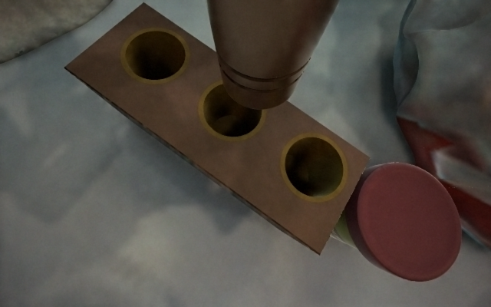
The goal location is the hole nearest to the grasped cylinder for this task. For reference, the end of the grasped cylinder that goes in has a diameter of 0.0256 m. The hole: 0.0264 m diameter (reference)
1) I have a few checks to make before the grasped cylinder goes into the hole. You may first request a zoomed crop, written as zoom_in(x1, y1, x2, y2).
zoom_in(140, 0, 360, 220)
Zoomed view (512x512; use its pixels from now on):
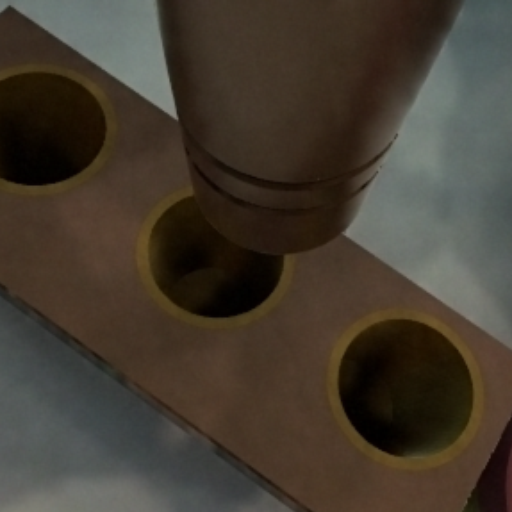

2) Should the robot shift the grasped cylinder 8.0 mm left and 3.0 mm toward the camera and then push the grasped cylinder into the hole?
Not yet. Swing the grasped cylinder's rear end 5° right and 3° away from the camera, pivoting on its lower end. Then make that move, and slide it straight in.

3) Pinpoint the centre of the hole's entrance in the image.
(217, 252)

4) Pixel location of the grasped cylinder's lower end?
(279, 175)

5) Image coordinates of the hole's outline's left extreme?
(148, 239)

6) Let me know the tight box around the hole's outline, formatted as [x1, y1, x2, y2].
[147, 192, 284, 317]

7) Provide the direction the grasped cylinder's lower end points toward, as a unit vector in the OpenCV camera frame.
[0.00, 0.19, 0.98]

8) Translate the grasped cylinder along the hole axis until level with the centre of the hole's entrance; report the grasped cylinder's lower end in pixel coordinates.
(259, 246)
